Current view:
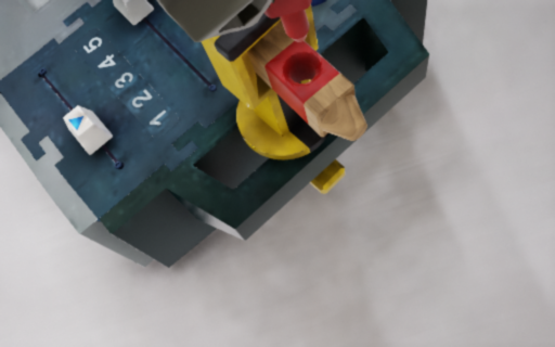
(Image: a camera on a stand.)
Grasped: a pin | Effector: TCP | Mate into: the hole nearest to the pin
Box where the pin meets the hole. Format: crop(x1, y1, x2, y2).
crop(230, 0, 380, 150)
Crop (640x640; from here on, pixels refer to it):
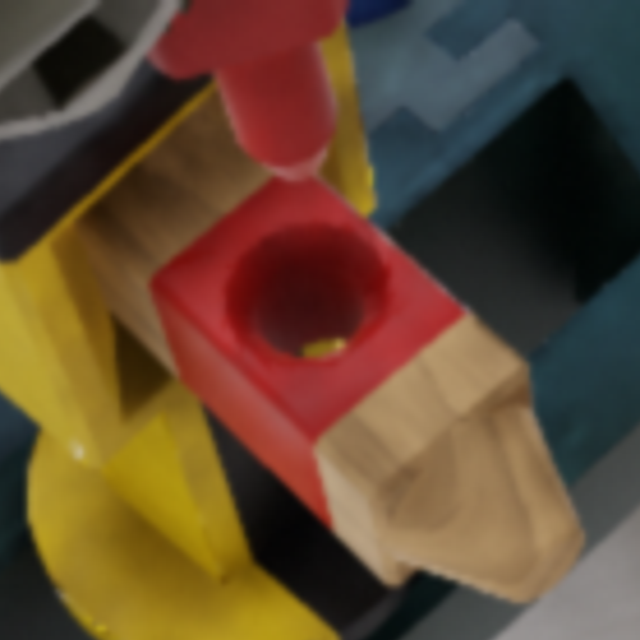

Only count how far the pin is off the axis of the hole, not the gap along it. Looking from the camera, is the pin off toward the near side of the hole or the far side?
Near side

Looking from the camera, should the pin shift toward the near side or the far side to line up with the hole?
Far side

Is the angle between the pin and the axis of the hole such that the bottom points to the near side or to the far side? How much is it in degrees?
1 degree to the far side

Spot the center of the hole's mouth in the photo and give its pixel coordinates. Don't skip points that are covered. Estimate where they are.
(306, 294)

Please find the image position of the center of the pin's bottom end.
(300, 162)

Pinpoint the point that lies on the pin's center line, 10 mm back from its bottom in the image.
(272, 75)

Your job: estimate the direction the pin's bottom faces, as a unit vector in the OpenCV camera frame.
[0.22, 0.34, 0.92]

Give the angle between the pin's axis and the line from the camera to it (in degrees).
35

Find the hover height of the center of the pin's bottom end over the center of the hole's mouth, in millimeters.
19.9

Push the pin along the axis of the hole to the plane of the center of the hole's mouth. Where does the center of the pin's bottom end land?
(333, 318)

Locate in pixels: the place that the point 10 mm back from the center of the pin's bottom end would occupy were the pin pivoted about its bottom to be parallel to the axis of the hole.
(280, 70)

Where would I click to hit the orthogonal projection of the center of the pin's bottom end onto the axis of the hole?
(270, 136)

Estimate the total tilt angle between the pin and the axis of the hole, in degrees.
4
